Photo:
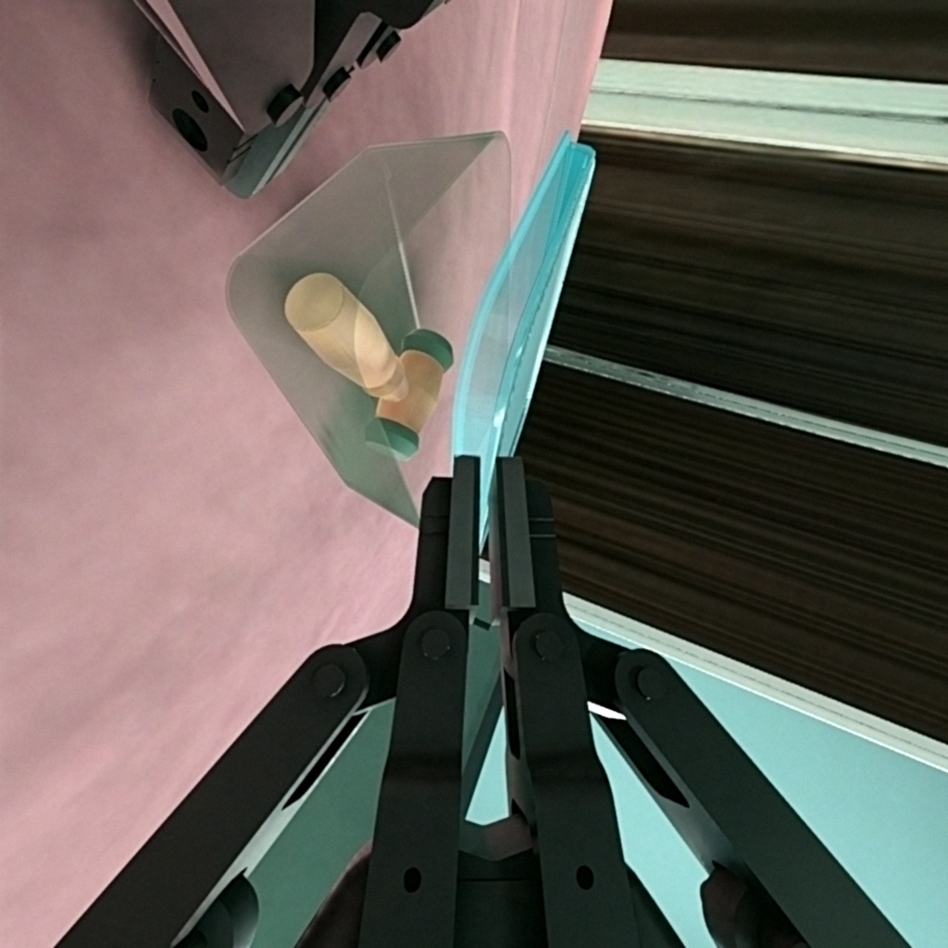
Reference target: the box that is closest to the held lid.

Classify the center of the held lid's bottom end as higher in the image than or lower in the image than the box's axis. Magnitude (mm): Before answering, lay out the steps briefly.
Leading end at [499, 393], box at [461, 373]
Gap along the axis ≈ 17.6 mm
Pushed straight on, it lands at [458, 382]
Its miss has a component of 9.7 px toward the bottom of the picture
Scale that way ≈ 2.51 px/mm
Offset = 9.7 / 2.51 = 3.9 mm
=> 3.9 mm lower
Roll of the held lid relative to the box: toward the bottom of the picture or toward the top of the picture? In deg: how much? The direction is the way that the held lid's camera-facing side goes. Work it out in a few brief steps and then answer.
Across its leading end, its midline runs from [450, 519] to [532, 307]
Matched to the box, that would run from [450, 521] to [533, 303]
So it's rolled about 2° toward the top of the picture
=> 2° up
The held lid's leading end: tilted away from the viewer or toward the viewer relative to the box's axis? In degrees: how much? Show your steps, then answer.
Leading end at [499, 393]
10 mm back along its center line: [523, 400]
If it were straight, that would be at [522, 400]
The difference has a component of 0.7 px away from the viewer
At about 0.47 px/mm, that's 0.7 / 0.47 = 1.5 mm
Its back end leans asin(1.5 / 10) = 9° that way, so its leading end points toward the viewer
=> 9° toward
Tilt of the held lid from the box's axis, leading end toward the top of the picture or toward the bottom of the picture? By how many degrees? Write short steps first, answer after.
Leading end at [499, 393]
10 mm back along its center line: [523, 400]
If it were straight, that would be at [522, 400]
The difference has a component of 0.1 px toward the bottom of the picture
At about 2.6 px/mm, that's 0.1 / 2.6 = 0.0 mm
Its back end leans asin(0.0 / 10) = 0° that way
=> 0°
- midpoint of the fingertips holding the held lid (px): [484, 496]
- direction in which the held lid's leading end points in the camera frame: [-0.95, -0.29, 0.11]
